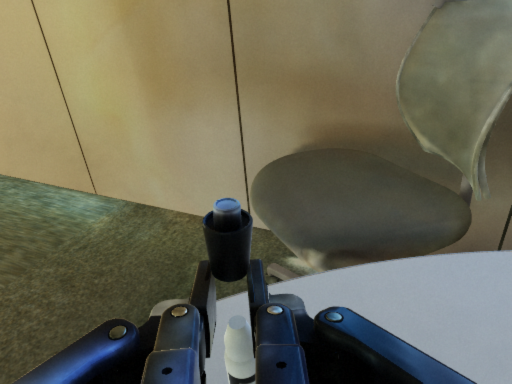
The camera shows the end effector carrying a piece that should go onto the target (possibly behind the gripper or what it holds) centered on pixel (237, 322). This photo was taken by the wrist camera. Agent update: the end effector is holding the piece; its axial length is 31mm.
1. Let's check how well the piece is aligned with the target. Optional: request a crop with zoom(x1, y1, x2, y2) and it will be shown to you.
zoom(150, 174, 360, 384)
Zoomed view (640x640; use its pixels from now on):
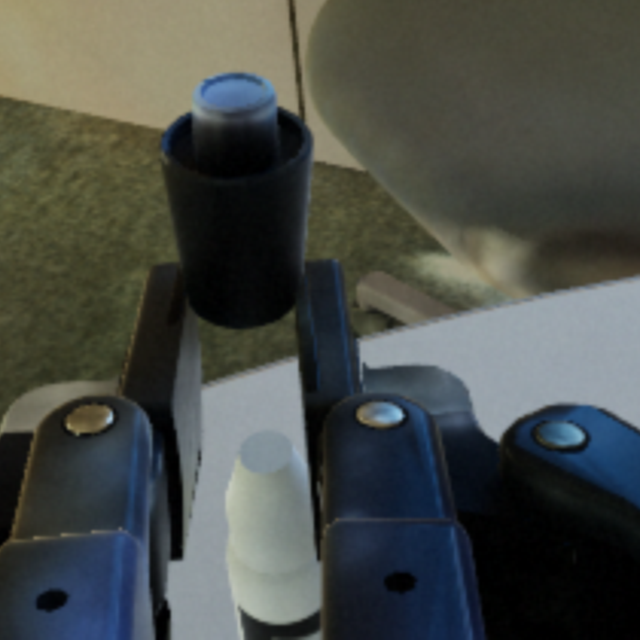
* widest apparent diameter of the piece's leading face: 117 px
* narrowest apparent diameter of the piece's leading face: 75 px
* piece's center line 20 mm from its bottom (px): (237, 164)
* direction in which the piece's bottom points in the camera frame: [0.01, 0.88, 0.47]
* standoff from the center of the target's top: 33 mm
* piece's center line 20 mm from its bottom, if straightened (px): (226, 169)
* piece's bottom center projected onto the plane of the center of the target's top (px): (269, 461)
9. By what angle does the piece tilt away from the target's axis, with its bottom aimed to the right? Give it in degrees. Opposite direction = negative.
-4
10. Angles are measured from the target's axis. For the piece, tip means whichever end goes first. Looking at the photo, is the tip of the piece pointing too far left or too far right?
It's pointing too far left.
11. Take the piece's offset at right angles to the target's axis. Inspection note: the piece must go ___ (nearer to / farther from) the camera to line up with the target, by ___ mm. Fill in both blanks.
Farther from, 2 mm
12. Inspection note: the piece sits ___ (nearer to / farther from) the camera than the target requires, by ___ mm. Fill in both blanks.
Nearer to, 2 mm
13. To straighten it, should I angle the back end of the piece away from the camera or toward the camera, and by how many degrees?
Toward the camera, 2 degrees
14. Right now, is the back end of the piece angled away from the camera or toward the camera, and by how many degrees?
Away from the camera, 2 degrees
